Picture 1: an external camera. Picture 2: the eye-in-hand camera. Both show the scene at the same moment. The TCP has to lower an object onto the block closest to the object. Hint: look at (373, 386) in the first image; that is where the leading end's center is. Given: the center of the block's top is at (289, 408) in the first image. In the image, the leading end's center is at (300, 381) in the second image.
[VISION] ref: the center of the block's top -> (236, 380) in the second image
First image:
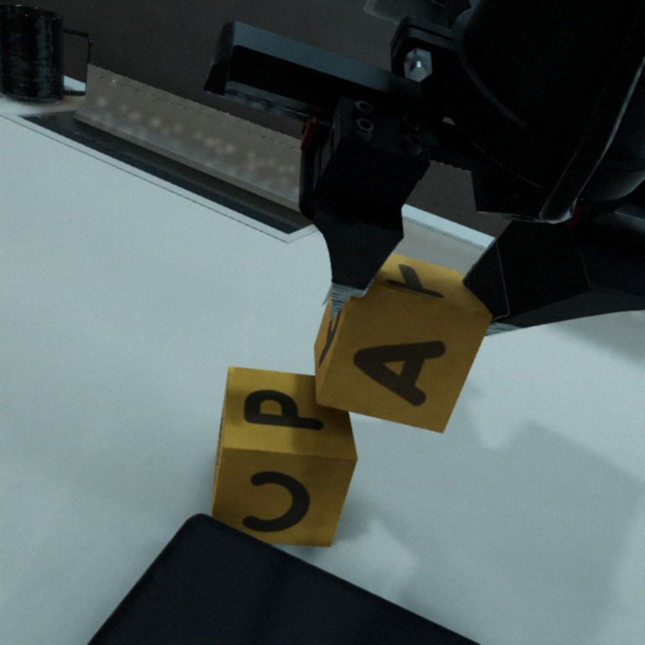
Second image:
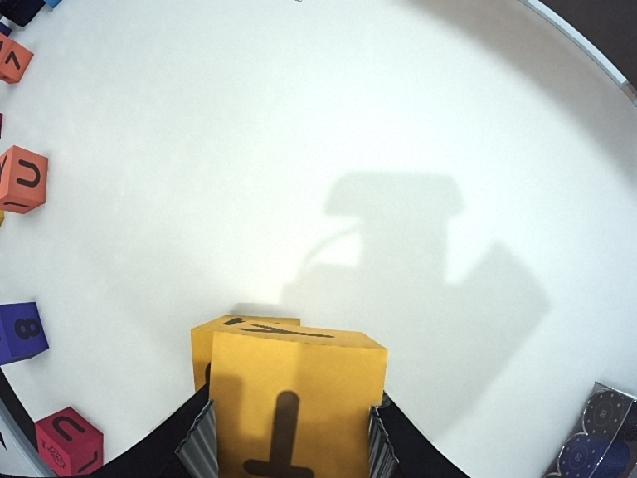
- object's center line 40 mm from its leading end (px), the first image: (405, 297)
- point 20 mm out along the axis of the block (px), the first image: (297, 367)
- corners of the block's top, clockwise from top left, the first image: (228, 365), (343, 377), (358, 458), (221, 447)
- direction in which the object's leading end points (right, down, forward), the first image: [-0.27, 0.89, 0.37]
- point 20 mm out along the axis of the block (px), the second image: (221, 396)
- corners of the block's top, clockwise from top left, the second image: (189, 328), (285, 336), (287, 428), (197, 415)
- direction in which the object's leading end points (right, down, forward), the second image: [-0.01, 0.20, 0.98]
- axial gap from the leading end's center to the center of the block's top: 9.8 mm
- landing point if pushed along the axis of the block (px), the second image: (303, 373)
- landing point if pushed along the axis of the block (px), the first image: (367, 405)
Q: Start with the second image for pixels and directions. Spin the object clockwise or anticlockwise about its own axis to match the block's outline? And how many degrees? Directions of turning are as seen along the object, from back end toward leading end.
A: anticlockwise, 5°
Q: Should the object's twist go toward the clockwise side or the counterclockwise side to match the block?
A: counterclockwise
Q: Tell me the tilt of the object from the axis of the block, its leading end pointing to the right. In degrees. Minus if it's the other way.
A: -6
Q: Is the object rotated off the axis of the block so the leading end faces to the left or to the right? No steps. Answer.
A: left
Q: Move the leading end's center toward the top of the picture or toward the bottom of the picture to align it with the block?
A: down
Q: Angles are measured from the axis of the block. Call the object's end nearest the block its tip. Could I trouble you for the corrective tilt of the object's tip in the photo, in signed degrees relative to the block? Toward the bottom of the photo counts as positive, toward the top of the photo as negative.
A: -7°
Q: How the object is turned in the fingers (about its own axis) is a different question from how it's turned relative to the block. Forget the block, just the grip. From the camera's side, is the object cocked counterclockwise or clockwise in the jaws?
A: clockwise
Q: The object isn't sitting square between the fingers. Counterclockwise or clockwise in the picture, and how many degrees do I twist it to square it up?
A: Counterclockwise, 6°
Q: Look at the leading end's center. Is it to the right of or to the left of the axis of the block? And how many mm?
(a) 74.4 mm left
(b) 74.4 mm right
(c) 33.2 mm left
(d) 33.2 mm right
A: d
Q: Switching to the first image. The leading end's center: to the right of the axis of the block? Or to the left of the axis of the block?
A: right
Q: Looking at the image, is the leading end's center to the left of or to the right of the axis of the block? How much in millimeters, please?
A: right, 30.4 mm
